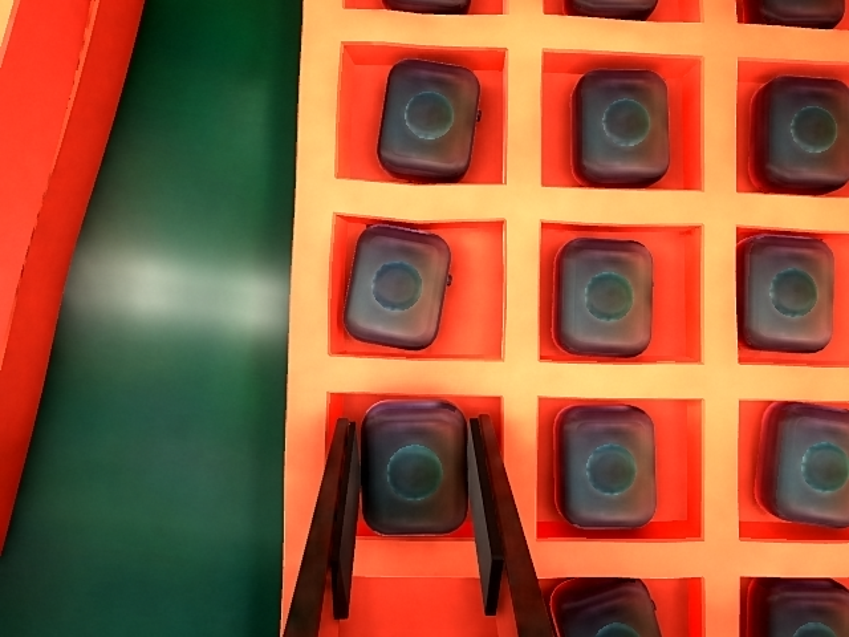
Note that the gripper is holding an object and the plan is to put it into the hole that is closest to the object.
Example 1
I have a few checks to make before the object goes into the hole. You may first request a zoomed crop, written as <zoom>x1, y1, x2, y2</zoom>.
<zoom>210, 270, 560, 620</zoom>
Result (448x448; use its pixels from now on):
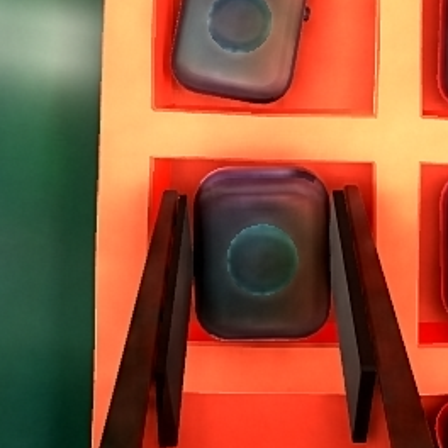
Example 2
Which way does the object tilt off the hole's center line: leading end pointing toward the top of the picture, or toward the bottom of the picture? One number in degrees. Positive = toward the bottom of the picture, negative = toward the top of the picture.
-4
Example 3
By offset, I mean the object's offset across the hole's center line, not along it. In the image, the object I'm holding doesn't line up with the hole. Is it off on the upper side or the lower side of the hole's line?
upper
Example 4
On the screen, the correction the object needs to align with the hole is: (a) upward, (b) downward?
(b) downward
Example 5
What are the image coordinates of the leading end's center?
(262, 245)
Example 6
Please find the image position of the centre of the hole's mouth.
(263, 251)
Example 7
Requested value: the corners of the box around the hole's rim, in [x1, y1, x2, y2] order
[146, 157, 376, 346]
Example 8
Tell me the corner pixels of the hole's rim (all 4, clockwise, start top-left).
(153, 157), (376, 162), (373, 346), (146, 343)
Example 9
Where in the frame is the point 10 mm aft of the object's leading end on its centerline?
(262, 257)
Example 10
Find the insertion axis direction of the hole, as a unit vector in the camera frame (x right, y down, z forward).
[-0.03, 0.05, 1.00]
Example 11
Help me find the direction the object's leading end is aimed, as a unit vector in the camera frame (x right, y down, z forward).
[-0.02, -0.02, 1.00]
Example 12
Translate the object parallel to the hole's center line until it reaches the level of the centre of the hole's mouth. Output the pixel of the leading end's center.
(262, 243)
